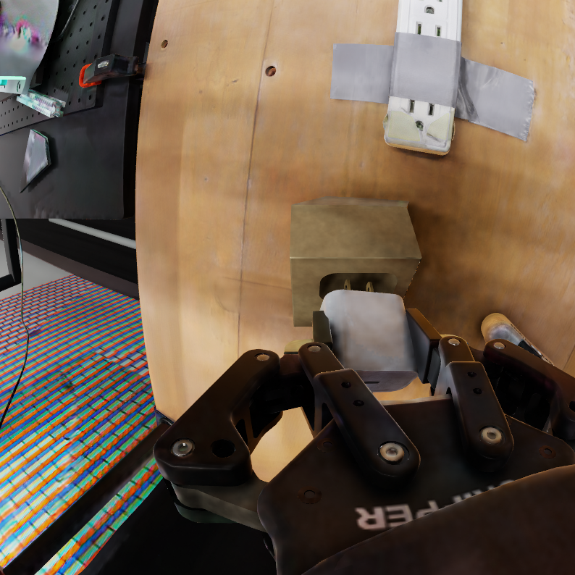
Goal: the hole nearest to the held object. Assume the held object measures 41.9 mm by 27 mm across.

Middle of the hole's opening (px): (358, 288)
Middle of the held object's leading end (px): (357, 282)
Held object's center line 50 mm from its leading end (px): (369, 367)
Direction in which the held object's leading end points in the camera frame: [-0.02, -0.78, 0.62]
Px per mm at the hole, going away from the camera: 1.0

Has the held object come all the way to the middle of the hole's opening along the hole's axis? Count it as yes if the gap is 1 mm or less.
Yes
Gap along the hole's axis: 0.04 cm
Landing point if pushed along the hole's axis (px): (357, 281)

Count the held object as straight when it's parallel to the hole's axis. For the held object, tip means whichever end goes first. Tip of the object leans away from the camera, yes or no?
Yes

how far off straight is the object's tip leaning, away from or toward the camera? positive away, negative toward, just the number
+3°

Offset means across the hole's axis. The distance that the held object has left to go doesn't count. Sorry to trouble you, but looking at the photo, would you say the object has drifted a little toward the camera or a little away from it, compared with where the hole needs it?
toward

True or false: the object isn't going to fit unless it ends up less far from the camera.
False

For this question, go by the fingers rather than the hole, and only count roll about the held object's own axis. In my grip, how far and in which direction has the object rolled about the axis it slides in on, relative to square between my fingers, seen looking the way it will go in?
9° clockwise

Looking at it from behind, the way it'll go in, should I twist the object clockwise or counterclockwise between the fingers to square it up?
counterclockwise

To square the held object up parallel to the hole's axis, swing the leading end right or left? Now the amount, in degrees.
Right, 1°

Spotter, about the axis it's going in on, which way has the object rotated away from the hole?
Clockwise
